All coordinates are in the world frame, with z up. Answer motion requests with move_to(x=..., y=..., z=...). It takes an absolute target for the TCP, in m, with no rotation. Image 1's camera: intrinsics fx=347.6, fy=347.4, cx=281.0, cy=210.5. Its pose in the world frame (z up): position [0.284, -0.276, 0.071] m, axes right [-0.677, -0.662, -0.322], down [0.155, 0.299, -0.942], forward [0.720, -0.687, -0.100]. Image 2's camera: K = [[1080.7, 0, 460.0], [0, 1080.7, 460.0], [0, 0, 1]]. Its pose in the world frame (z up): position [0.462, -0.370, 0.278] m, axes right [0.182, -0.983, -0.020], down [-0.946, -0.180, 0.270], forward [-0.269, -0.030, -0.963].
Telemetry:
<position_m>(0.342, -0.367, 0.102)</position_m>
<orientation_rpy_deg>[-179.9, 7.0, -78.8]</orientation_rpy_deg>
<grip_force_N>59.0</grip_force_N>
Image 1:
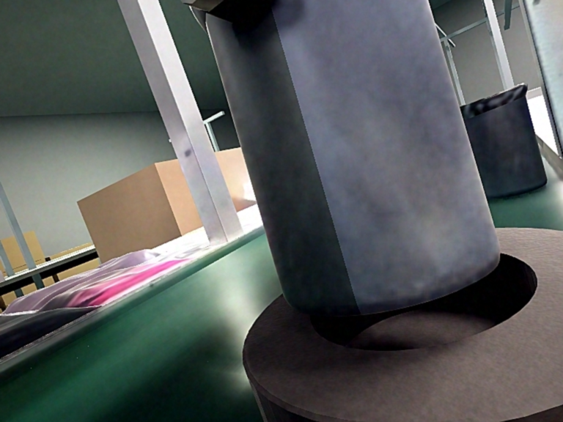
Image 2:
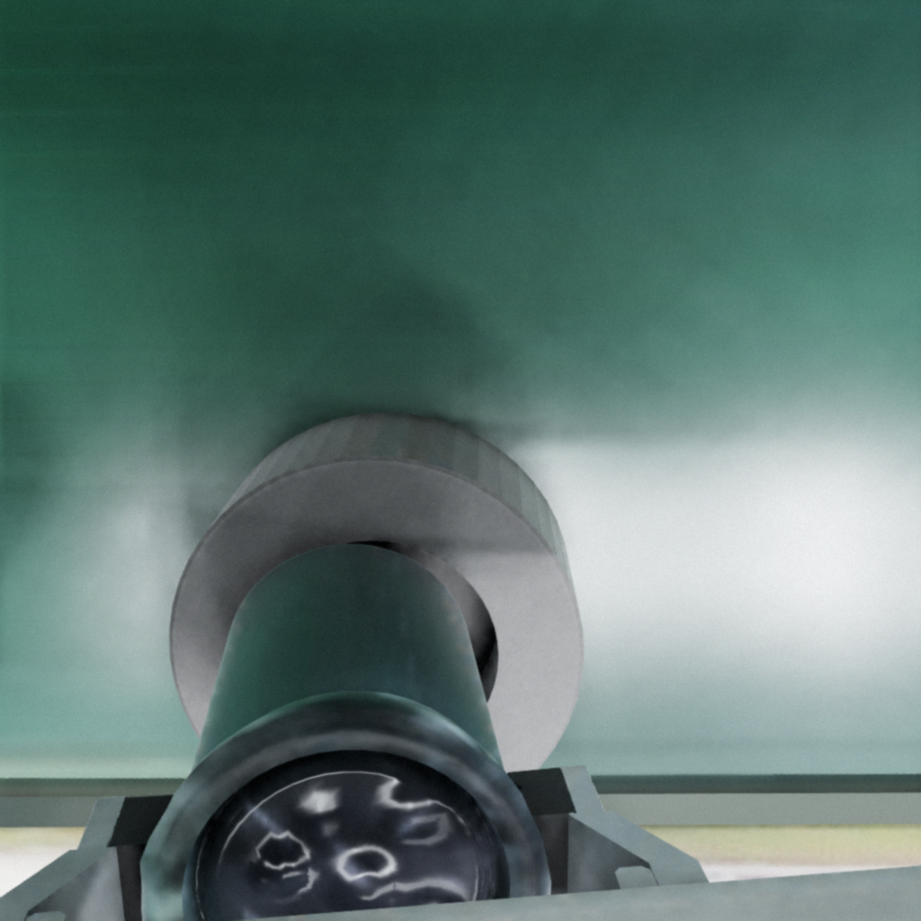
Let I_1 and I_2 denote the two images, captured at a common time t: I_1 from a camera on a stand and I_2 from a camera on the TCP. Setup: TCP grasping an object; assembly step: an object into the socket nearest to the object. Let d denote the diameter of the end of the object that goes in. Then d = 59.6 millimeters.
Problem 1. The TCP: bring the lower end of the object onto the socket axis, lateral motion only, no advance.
move_to(x=0.339, y=-0.373, z=0.102)
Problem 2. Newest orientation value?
[-179.9, 7.0, -78.8]
